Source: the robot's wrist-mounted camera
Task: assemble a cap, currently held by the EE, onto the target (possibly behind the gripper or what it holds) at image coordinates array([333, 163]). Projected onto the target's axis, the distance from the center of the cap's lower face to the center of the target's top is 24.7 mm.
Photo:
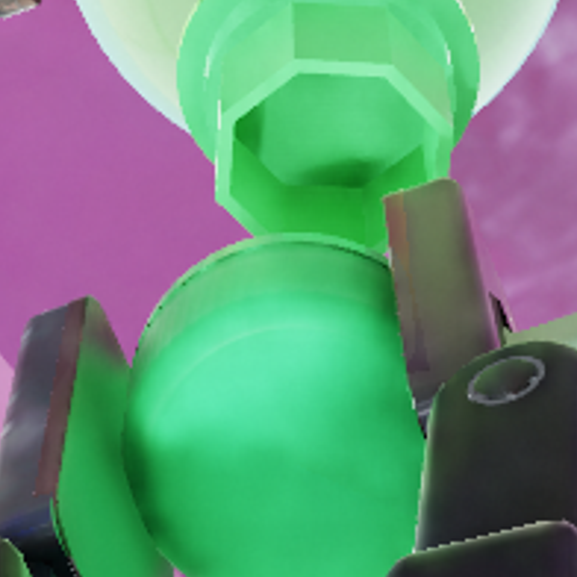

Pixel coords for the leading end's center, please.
(296, 388)
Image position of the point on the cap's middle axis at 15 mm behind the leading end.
(296, 457)
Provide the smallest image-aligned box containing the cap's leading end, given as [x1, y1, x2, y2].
[131, 232, 460, 537]
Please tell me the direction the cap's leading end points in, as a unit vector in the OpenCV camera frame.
[-0.03, -0.26, 0.96]
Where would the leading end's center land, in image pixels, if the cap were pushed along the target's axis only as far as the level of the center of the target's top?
(293, 239)
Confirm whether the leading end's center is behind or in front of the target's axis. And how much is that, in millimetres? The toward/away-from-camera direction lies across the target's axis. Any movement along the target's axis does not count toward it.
behind, 9 mm
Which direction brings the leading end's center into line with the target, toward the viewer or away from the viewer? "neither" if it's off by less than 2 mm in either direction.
toward
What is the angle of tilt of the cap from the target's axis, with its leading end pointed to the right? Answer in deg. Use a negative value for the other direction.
0
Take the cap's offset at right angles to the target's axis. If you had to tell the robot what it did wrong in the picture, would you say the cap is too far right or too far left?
I'd say it's too far left.
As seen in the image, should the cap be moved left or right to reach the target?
Right
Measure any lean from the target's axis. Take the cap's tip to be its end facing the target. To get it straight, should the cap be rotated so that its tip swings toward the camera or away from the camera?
Toward the camera
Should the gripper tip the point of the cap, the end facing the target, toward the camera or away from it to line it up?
Toward the camera
